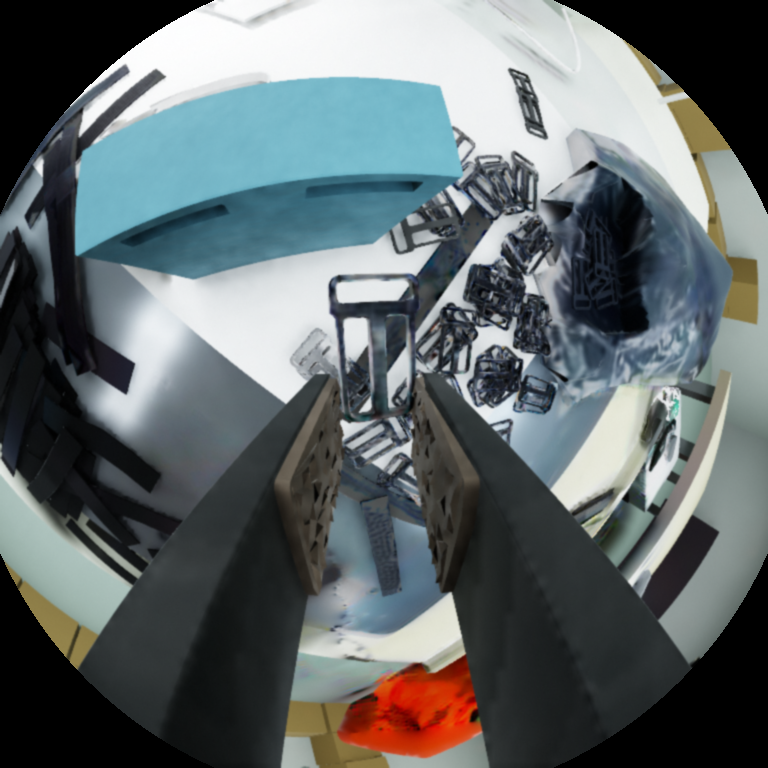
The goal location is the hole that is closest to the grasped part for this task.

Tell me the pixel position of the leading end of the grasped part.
(374, 273)
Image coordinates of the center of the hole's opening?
(364, 187)
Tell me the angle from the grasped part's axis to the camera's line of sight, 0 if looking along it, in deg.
85.1 degrees
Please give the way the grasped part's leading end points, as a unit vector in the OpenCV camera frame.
[-0.04, -0.95, -0.29]
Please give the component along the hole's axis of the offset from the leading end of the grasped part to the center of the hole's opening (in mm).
20.5 mm
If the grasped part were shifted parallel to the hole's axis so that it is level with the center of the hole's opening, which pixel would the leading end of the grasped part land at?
(362, 192)
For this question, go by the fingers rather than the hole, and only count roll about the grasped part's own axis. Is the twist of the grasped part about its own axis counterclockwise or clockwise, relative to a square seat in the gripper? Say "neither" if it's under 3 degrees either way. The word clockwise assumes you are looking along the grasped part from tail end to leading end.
clockwise
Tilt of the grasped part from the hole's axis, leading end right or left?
right
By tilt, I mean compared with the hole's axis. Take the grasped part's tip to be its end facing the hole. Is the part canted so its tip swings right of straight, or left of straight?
Right
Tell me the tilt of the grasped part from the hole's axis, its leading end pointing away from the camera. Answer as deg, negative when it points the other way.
+0.6
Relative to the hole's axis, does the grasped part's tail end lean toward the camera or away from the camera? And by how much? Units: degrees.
toward, 0.6 degrees
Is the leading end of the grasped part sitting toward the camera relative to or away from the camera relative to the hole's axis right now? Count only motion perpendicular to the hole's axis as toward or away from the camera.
away
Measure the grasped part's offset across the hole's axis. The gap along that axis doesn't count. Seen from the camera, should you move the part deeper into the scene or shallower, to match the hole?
Shallower
